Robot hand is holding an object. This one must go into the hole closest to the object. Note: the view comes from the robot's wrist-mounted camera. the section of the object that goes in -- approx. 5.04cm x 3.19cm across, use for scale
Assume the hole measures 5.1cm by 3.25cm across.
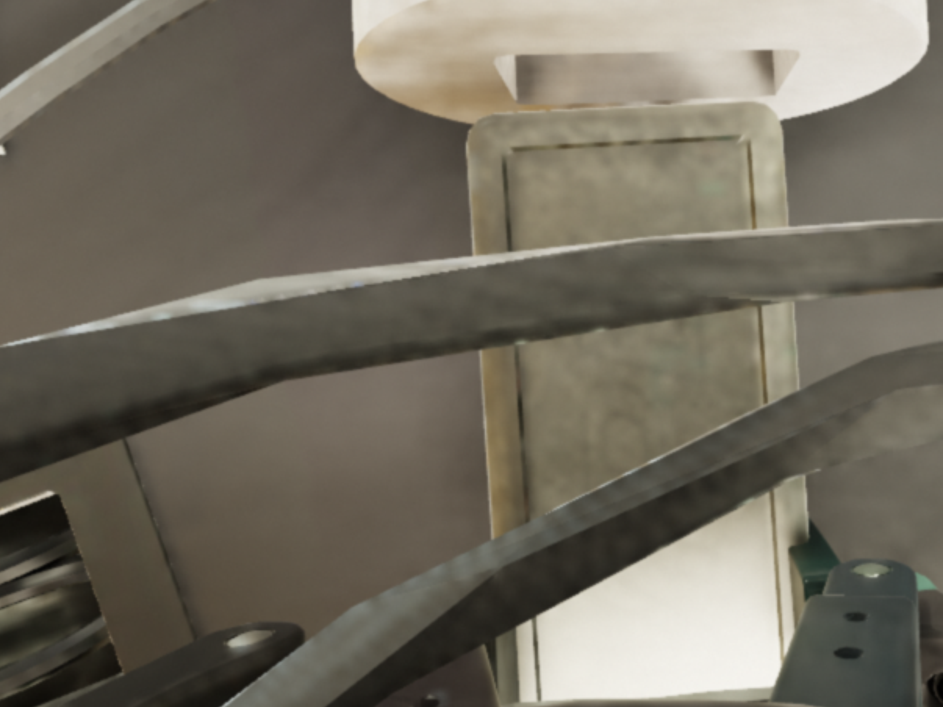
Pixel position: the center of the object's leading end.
(626, 121)
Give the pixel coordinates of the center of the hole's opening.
(649, 78)
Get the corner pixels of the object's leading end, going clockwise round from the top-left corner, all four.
(470, 110), (774, 93), (749, 130), (501, 144)
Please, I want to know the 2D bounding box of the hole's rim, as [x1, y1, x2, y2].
[489, 46, 806, 105]
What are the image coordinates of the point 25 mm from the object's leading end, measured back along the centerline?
(636, 264)
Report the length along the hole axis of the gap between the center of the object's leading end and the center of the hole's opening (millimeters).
8.7
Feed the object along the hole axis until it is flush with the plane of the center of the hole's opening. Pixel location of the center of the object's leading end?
(623, 71)
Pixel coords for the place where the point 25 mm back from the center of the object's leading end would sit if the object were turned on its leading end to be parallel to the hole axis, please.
(633, 264)
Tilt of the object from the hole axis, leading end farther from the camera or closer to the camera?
closer
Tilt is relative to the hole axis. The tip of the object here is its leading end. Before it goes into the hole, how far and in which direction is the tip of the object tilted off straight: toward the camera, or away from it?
2° toward the camera
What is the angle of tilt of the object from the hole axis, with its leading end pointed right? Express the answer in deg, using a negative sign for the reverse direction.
-1
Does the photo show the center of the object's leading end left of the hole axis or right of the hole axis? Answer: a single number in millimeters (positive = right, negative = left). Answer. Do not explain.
-4.4
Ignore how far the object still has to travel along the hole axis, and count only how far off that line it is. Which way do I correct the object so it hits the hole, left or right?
right
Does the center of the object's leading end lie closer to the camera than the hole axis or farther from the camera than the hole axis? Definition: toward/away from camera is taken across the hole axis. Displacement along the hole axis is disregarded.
closer
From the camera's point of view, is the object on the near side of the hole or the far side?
The near side.
